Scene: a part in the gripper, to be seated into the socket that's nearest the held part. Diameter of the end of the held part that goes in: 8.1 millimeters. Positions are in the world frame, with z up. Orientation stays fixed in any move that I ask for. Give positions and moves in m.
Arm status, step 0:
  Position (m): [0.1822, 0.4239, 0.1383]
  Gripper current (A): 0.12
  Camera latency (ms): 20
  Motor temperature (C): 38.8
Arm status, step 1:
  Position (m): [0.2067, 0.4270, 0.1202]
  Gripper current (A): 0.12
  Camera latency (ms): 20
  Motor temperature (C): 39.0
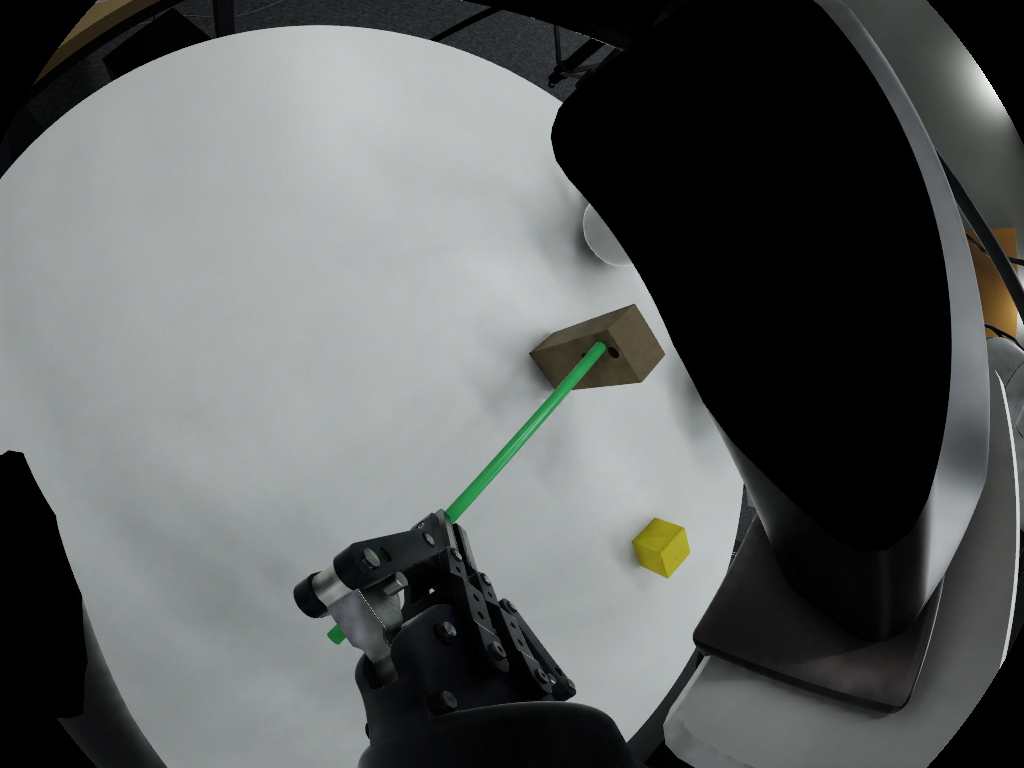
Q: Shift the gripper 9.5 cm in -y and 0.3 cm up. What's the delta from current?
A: [0.0000, -0.0950, 0.0030]
